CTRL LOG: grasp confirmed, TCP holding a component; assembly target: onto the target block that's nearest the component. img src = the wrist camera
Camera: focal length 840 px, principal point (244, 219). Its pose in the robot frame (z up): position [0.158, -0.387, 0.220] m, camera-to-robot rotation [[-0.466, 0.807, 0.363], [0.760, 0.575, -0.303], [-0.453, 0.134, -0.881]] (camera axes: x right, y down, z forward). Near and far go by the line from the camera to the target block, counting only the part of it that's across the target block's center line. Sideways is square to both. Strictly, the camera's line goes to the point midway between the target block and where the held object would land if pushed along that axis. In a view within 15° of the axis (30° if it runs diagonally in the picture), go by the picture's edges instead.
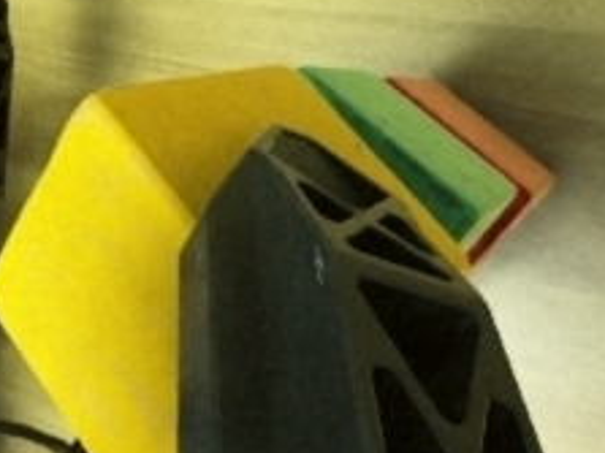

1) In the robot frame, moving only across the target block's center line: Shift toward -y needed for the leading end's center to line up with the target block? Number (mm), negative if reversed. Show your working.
Move toward the bottom of the picture ≈ -1.8 mm, along [0.56, 0.83, 0.00]
Move away from the viewer ≈ 3.8 mm, along [0.83, -0.56, 0.00]
y: -1.8 × 0.83 + 3.8 × -0.56 = -3.6 mm
Answer: +3.6

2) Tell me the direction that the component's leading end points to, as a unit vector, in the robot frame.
[-0.20, 0.13, -0.97]

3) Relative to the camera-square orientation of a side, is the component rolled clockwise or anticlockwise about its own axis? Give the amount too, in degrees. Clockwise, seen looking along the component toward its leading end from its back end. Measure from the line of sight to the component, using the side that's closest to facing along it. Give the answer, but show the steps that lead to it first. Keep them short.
Across its leading end, its midline runs from (227, 150) to (390, 344)
Square to the camera, that would run from (255, 124) to (356, 363)
So it's rolled about 22° anticlockwise
Answer: 22° anticlockwise

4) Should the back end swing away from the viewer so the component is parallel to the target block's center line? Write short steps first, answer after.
Leading end at (305, 242)
30 mm back along its center line: (170, 299)
If it were straight, that would be at (210, 281)
The difference has a component of 47.8 px away from the viewer
At about 6.66 px/mm, that's 47.8 / 6.66 = 7.2 mm
Its back end leans asin(7.2 / 30) = 14° that way, so its leading end points toward the viewer
Answer: no

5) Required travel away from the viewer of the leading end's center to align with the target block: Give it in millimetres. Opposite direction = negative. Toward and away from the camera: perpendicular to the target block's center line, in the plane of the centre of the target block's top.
+3.8

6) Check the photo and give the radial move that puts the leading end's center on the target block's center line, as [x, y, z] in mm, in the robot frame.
[2.1, -3.6, 0.0]

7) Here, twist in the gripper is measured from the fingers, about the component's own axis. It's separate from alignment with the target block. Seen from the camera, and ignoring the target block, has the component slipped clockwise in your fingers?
Yes

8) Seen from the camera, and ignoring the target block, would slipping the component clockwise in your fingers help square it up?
No

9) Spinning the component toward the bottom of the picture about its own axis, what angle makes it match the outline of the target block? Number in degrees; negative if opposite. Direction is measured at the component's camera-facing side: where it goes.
-6

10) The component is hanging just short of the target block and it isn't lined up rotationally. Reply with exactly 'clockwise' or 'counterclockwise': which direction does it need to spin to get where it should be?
counterclockwise

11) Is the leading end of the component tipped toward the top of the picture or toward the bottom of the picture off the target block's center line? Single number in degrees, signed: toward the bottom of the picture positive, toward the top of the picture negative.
-1
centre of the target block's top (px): (314, 227)
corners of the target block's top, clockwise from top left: (294, 60), (482, 214), (333, 388), (174, 237)
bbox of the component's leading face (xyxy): [173, 56, 479, 411]
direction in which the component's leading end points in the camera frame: [0.63, -0.22, 0.74]
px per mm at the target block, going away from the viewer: 5.3
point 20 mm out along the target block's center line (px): (263, 246)
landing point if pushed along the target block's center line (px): (337, 229)
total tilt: 14°
